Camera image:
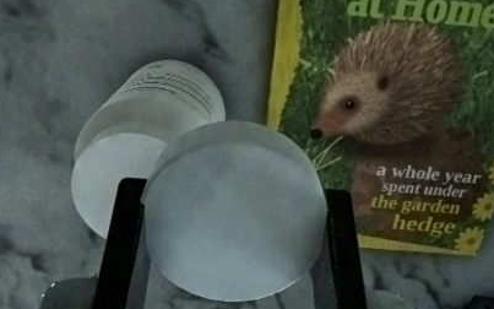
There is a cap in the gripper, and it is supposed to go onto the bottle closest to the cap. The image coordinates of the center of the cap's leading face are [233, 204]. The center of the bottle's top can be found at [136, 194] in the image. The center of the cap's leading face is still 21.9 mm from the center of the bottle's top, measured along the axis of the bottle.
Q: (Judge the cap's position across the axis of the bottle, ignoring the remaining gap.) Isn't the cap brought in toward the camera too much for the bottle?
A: Yes
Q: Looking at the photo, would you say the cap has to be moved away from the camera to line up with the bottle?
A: Yes
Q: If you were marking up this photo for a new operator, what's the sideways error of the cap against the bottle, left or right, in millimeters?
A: Right, 28.0 mm
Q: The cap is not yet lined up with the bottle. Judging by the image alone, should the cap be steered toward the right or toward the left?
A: Toward the left
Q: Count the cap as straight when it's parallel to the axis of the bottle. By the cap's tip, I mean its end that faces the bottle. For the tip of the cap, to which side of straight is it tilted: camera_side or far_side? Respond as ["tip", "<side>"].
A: ["tip", "camera_side"]
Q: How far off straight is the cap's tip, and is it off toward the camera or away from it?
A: 2°, toward the camera
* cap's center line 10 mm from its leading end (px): [233, 224]
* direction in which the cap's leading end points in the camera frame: [-0.01, -0.52, 0.85]
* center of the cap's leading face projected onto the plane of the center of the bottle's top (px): [234, 172]
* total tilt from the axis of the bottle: 3°
